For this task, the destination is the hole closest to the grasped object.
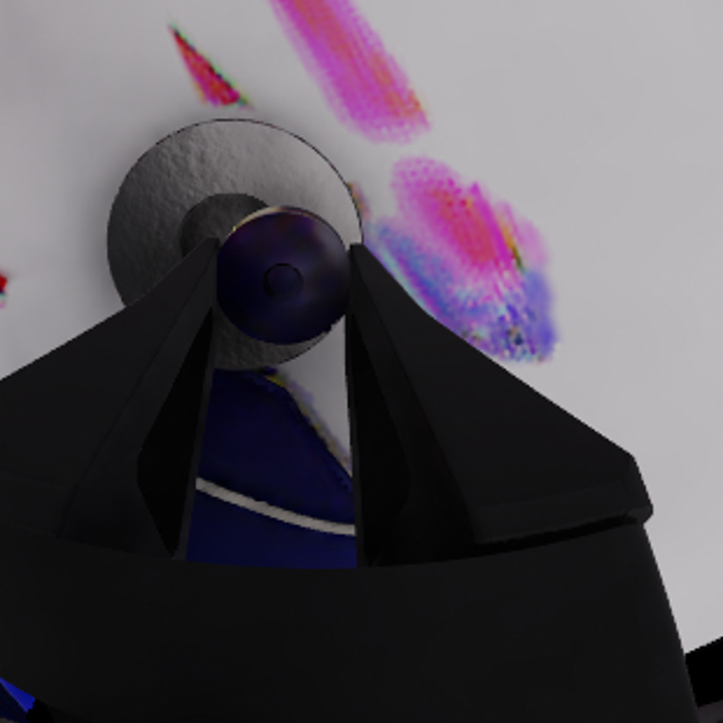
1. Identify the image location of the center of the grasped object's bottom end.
x=284, y=267
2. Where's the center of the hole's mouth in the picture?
x=231, y=250
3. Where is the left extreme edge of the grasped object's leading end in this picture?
x=220, y=266
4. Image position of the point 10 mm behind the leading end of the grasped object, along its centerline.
x=282, y=280
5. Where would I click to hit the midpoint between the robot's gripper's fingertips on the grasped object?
x=283, y=263
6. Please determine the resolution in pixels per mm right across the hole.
4.1
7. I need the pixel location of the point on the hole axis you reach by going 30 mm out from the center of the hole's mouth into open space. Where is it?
x=214, y=277
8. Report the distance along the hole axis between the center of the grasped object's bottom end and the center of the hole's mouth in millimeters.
Can't tell exactly when looking along the axis: roughly 12 to 26 mm. A look from the side would settle it.
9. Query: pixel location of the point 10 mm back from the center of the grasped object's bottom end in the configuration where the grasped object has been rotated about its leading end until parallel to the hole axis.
x=283, y=277
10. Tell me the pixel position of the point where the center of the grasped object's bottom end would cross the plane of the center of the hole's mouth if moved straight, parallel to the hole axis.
x=285, y=255
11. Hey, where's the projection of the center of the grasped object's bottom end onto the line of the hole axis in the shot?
x=224, y=261
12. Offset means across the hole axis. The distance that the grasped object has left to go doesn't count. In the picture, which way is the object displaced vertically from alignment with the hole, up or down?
Down
